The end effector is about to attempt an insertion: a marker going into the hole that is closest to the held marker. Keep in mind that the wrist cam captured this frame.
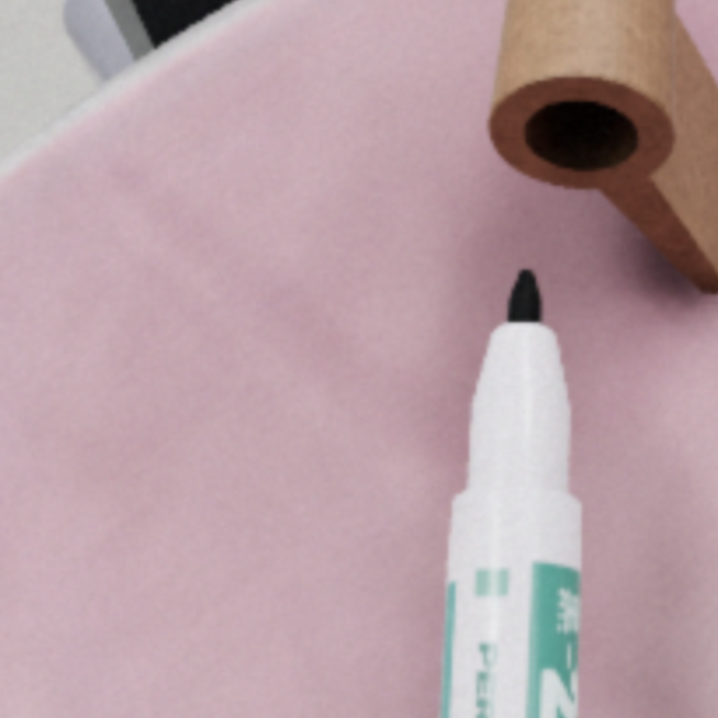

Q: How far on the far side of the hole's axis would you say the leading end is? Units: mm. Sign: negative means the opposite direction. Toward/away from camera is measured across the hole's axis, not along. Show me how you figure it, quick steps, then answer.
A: Leading end at (526, 273), hole at (581, 137)
Gap along the axis ≈ 21.8 mm
Pushed straight in, it lands at (540, 143)
Its miss has a component of 10.2 px away from the camera
Scale that way ≈ 4.29 px/mm
Offset = 10.2 / 4.29 = 2.4 mm
Answer: 2.4
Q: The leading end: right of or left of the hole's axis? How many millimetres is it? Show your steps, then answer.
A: Leading end at (526, 273), hole at (581, 137)
Gap along the axis ≈ 21.8 mm
Pushed straight in, it lands at (540, 143)
Its miss has a component of 40.5 px left
Scale that way ≈ 7.1 px/mm
Offset = 40.5 / 7.1 = 5.7 mm
Answer: left, 5.7 mm
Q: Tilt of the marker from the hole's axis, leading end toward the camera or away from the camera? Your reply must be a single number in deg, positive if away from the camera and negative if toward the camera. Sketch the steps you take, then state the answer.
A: If it were straight, the marker would be seen about 60° from end-on
It's seen about 60° from end-on
Its back end leans 60 - 60 = 0°
Answer: 0
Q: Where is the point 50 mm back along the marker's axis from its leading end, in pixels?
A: (510, 662)
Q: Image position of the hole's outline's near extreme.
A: (585, 100)
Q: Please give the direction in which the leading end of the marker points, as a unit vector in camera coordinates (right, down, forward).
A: [0.04, -0.96, 0.26]
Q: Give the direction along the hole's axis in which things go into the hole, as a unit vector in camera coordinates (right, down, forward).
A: [0.09, -0.96, 0.26]
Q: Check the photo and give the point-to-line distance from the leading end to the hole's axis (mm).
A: 6.2 mm
